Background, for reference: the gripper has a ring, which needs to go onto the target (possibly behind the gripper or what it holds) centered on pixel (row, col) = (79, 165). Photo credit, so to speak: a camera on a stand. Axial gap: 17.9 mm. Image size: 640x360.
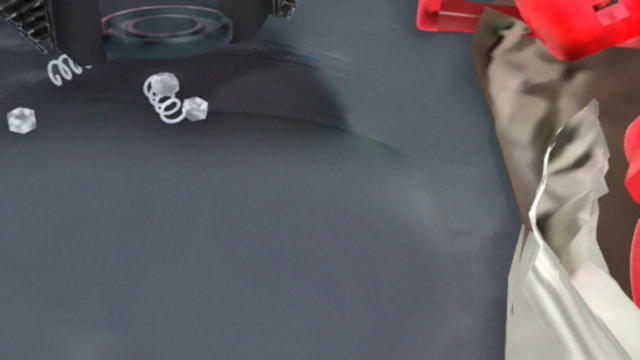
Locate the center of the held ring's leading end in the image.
(166, 38)
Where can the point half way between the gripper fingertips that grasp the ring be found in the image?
(169, 59)
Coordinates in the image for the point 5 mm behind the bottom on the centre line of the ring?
(164, 24)
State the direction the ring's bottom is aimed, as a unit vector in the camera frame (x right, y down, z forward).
[-0.01, 0.89, 0.47]
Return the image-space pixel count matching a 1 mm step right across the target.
2.7
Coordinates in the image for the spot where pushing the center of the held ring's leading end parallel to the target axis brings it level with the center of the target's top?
(166, 78)
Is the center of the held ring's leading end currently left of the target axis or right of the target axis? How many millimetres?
Right, 0.4 mm
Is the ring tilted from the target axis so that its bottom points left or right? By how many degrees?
Right, 5 deg
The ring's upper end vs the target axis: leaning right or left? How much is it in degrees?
Left, 5 deg
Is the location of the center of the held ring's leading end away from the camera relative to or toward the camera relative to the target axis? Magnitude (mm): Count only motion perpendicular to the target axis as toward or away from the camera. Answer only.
Away, 0.7 mm
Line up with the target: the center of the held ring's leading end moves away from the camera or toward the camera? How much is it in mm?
Toward, 0.7 mm
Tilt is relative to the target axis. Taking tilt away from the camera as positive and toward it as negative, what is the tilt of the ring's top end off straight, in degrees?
+19°
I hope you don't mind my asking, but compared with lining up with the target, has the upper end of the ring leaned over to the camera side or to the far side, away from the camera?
Far side
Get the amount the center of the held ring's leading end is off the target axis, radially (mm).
0.8 mm
